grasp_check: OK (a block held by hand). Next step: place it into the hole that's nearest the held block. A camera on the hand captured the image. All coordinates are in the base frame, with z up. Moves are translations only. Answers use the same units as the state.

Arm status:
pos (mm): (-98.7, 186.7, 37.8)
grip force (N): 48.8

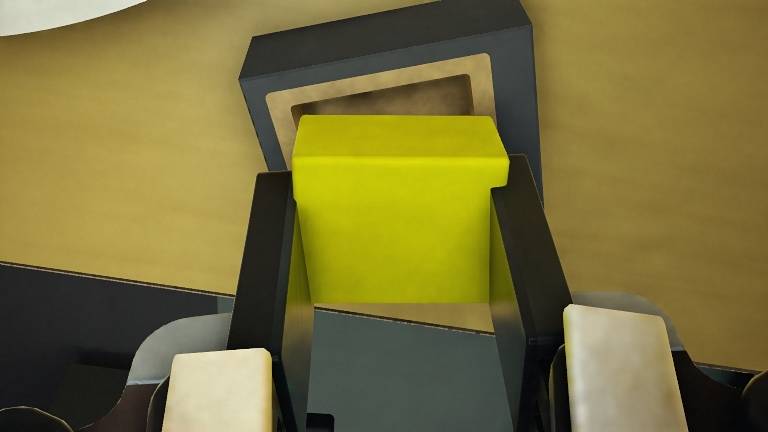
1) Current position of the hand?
(-98.7, 186.7, 37.8)
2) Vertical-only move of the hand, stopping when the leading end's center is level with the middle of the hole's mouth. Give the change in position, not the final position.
(0.0, 0.0, -11.2)
